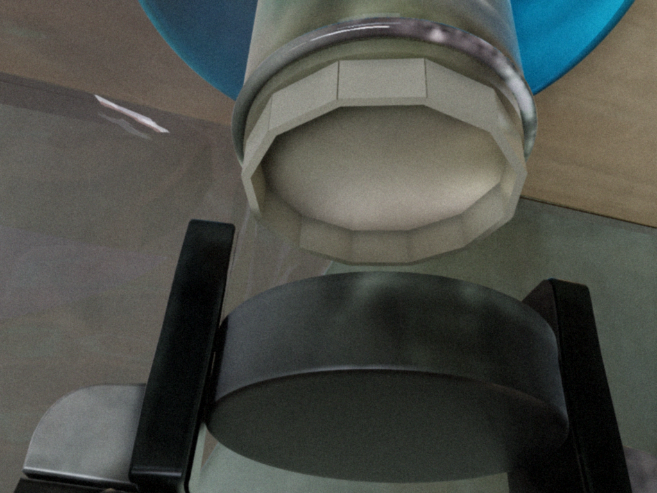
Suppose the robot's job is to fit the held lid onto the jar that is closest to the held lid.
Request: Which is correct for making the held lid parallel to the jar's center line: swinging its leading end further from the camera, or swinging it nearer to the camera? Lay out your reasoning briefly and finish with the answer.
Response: If it were straight, the held lid would be seen about 69° from end-on
It's seen about 66° from end-on
Its rear end leans 69 - 66 = 3° nearer to the camera, so its leading end points further from the camera
So: Nearer
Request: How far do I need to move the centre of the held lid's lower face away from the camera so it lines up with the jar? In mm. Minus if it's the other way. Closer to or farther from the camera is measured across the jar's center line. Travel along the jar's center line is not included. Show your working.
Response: Leading end at [382, 358], jar at [381, 198]
Gap along the axis ≈ 22.8 mm
Pushed straight on, it lands at [381, 232]
Its miss has a component of 34.6 px further from the camera
Scale that way ≈ 3.48 px/mm
Offset = 34.6 / 3.48 = 9.9 mm
So: -9.9
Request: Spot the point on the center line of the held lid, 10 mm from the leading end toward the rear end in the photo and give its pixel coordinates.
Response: [381, 423]
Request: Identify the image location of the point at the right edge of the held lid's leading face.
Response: [551, 361]
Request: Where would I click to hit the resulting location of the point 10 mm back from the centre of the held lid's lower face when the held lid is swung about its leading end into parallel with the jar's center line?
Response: [382, 424]
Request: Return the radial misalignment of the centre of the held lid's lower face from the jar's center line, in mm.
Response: 10.0
